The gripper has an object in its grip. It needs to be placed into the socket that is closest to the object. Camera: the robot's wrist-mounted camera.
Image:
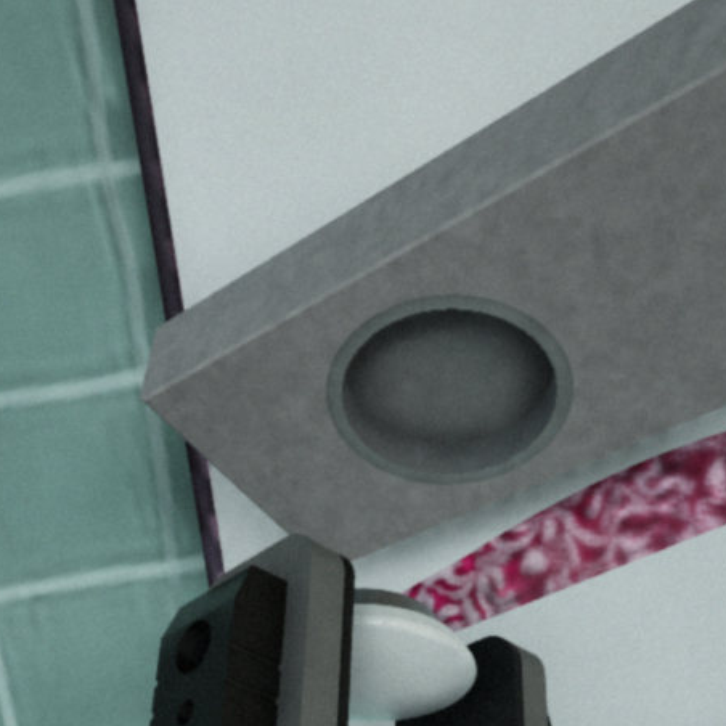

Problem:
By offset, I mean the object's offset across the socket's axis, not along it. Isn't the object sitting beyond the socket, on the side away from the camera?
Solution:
Yes
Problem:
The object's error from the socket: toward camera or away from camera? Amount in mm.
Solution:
Away from camera, 10.2 mm.
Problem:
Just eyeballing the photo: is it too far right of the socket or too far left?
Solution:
It's too far left.
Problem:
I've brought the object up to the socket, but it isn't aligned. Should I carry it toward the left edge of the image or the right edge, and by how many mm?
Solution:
The right edge, 10.5 mm
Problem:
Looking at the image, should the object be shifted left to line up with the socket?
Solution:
No
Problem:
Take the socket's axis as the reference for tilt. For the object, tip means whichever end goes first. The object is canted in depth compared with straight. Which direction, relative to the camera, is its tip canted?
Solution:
Toward the camera
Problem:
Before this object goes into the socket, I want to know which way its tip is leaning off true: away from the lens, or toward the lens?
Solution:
Toward the lens
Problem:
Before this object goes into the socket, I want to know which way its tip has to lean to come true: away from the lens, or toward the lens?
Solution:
Away from the lens
